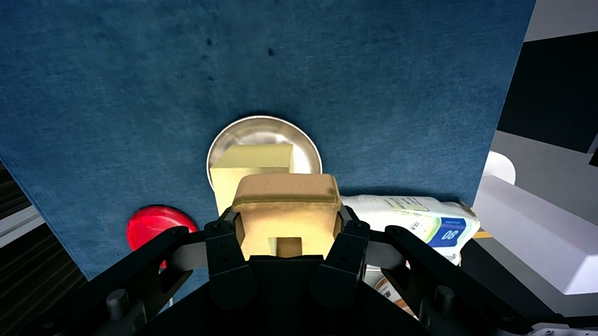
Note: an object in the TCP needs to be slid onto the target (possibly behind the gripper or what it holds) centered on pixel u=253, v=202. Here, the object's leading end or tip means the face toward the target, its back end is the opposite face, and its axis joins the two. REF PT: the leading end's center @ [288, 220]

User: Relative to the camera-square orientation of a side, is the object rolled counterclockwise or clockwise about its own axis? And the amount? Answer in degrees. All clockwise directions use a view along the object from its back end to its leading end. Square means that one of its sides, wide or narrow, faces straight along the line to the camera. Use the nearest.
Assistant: counterclockwise, 2°
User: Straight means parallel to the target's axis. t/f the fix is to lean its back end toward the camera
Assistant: true
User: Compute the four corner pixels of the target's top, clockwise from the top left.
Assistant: [209, 168], [290, 168], [291, 231], [220, 231]
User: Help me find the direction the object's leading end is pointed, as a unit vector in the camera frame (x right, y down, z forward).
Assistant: [-0.02, -0.60, 0.80]
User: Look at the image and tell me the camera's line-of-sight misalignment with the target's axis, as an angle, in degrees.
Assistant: 35°
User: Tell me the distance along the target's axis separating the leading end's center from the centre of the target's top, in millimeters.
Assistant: 20 mm
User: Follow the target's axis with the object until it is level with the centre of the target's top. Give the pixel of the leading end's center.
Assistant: [288, 206]
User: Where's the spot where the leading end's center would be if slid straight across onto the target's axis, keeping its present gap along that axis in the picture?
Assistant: [249, 215]
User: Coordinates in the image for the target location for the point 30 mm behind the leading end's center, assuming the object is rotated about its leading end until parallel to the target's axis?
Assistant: [287, 245]
